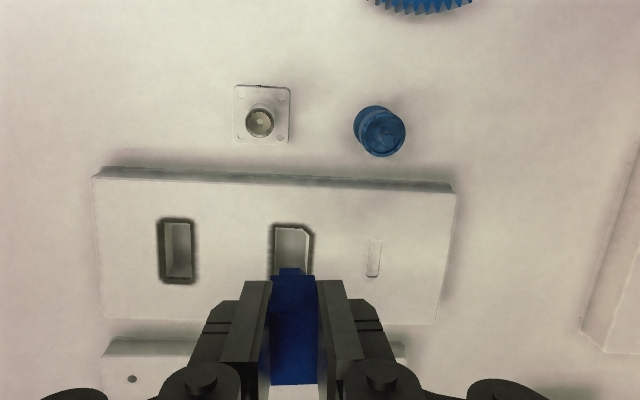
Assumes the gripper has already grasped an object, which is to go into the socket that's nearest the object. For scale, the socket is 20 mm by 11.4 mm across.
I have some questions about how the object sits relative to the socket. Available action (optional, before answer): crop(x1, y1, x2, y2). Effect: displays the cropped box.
crop(150, 210, 340, 400)
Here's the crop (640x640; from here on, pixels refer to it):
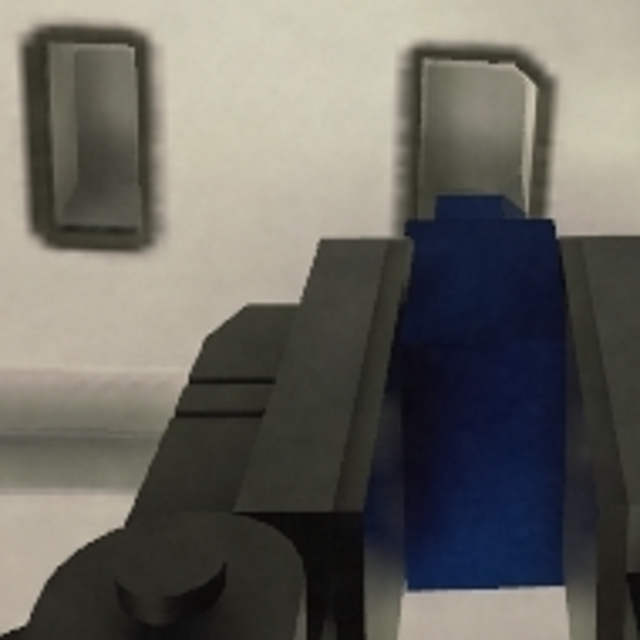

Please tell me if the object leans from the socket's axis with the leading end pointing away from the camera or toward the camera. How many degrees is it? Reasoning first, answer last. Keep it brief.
If it were straight, the object would be seen about 31° from end-on
It's seen about 31° from end-on
Its tail end leans 31 - 31 = 0°
Final answer: 0°

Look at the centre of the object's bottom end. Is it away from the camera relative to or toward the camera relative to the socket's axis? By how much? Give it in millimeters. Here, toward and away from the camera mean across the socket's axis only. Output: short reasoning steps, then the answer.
Leading end at [482, 279], socket at [476, 155]
Gap along the axis ≈ 19.3 mm
Pushed straight in, it lands at [479, 178]
Its miss has a component of 23.2 px away from the camera
Scale that way ≈ 9.08 px/mm
Offset = 23.2 / 9.08 = 2.6 mm
Final answer: Away, 2.6 mm

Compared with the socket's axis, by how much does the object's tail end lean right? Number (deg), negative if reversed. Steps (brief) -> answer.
Leading end at [482, 279]
20 mm back along its center line: [485, 420]
If it were straight, that would be at [488, 420]
The difference has a component of 2.9 px left
At about 13.53 px/mm, that's 2.9 / 13.53 = 0.2 mm
Its tail end leans asin(0.2 / 20) = 1° that way, so its leading end points right
Final answer: -1

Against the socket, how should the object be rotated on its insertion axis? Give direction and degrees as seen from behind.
Clockwise 4°

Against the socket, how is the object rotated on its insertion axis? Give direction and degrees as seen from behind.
Anticlockwise 4°

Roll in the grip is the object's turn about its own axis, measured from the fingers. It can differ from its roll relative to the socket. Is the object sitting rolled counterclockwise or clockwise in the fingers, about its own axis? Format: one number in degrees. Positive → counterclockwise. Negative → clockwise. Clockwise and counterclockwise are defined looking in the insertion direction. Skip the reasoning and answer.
1

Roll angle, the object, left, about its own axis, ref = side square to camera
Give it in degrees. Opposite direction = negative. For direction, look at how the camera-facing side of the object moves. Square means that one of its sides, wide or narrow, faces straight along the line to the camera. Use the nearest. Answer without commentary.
0
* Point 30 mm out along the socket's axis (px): [482, 322]
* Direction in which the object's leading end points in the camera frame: [-0.07, -0.32, 0.95]
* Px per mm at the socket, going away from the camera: 9.1
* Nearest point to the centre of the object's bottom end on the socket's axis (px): [479, 253]
